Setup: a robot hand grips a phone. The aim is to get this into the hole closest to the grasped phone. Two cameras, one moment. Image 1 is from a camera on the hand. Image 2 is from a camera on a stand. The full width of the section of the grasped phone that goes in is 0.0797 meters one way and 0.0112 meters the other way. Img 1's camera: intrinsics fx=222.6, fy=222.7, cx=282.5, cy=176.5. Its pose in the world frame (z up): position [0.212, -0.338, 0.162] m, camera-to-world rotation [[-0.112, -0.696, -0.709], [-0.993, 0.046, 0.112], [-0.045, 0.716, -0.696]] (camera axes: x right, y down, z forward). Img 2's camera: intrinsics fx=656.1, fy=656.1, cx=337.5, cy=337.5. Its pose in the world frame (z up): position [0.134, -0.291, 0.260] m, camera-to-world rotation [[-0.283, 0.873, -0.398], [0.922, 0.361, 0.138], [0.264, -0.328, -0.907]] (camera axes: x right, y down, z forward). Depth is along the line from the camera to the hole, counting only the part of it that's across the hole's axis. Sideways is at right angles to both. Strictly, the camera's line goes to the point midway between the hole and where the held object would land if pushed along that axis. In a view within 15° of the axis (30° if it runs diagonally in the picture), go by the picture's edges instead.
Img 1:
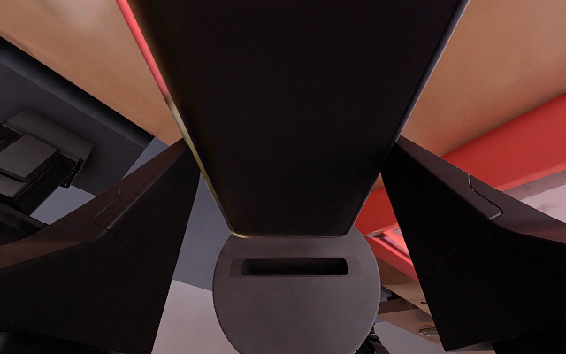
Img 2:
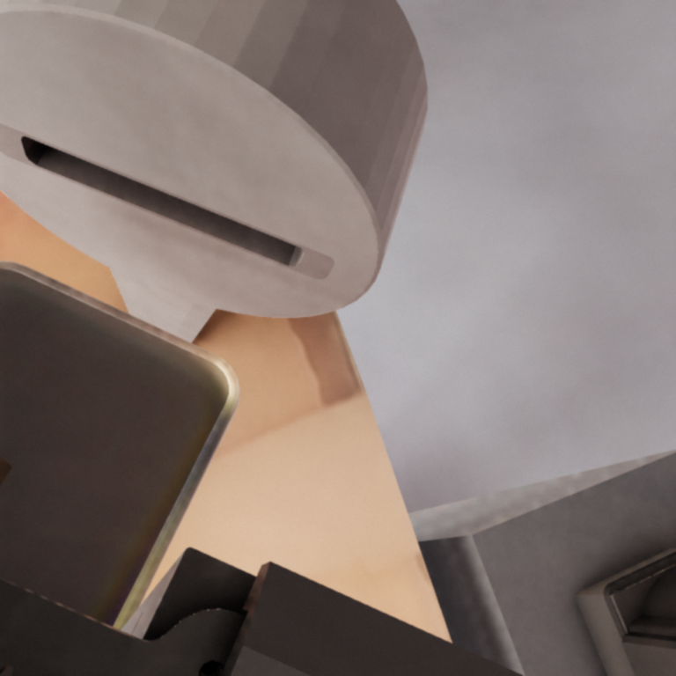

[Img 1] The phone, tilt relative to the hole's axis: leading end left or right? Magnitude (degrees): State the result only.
4 degrees left
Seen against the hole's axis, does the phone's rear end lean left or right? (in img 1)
right
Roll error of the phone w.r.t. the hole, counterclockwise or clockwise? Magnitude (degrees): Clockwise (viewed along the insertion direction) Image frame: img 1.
1 degree counterclockwise
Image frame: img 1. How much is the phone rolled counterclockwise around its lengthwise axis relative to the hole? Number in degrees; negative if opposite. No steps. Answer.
1
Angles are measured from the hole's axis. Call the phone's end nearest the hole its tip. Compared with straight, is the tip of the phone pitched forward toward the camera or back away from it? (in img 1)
The tip is pitched back away from the camera.
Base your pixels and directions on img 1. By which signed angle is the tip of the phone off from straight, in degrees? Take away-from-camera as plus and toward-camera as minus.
+7°
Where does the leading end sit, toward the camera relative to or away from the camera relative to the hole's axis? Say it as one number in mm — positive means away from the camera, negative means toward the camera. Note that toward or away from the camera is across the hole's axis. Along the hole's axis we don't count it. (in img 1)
11.4
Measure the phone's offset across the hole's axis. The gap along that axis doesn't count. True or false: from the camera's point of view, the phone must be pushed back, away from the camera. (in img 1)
False
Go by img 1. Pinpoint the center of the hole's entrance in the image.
(293, 266)
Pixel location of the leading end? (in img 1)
(289, 232)
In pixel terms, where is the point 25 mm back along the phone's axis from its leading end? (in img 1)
(289, 215)
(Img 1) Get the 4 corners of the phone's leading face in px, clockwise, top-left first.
(243, 225), (336, 225), (338, 239), (241, 239)
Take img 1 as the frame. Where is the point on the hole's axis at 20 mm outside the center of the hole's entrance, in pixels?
(290, 255)
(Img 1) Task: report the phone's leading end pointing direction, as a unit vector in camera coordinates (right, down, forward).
[0.02, 0.61, 0.79]
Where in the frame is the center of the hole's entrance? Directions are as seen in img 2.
(166, 205)
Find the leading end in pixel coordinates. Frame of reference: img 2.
(121, 316)
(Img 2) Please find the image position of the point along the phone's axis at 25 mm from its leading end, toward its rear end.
(73, 391)
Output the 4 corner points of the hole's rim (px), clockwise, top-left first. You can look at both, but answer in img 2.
(19, 133), (305, 249), (296, 269), (27, 161)
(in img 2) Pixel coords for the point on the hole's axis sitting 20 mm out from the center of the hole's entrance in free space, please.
(137, 264)
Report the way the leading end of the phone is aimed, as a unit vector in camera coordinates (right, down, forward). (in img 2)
[0.34, -0.79, 0.51]
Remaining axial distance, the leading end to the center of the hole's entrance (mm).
31.4 mm
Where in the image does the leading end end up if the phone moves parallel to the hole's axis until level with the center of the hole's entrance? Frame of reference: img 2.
(165, 225)
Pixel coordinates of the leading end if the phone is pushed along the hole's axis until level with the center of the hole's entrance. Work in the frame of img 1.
(293, 252)
